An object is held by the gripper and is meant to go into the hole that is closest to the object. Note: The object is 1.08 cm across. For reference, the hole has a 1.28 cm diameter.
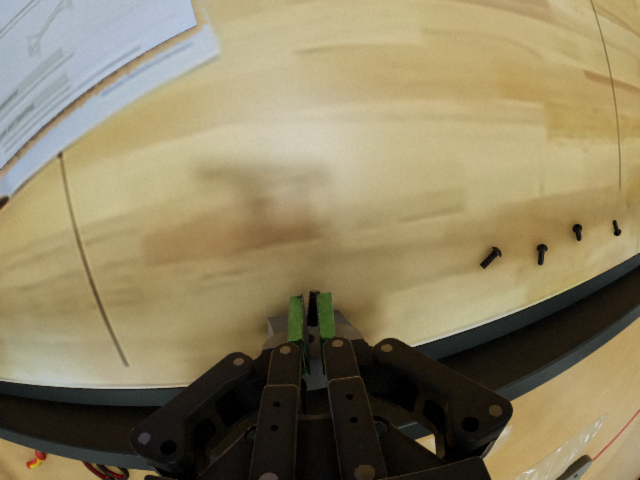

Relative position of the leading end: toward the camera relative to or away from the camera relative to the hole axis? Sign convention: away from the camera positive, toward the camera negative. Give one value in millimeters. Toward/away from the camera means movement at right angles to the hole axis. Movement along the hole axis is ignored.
-7.5
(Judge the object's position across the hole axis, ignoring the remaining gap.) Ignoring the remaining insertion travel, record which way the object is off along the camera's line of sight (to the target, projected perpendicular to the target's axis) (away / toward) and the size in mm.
Toward, 7.5 mm
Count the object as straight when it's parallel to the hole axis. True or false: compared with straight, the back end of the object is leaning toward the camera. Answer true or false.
false
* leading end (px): [312, 325]
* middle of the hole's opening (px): [304, 338]
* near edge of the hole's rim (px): [303, 344]
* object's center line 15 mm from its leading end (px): [314, 298]
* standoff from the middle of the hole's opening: 13.6 mm
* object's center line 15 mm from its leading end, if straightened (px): [313, 300]
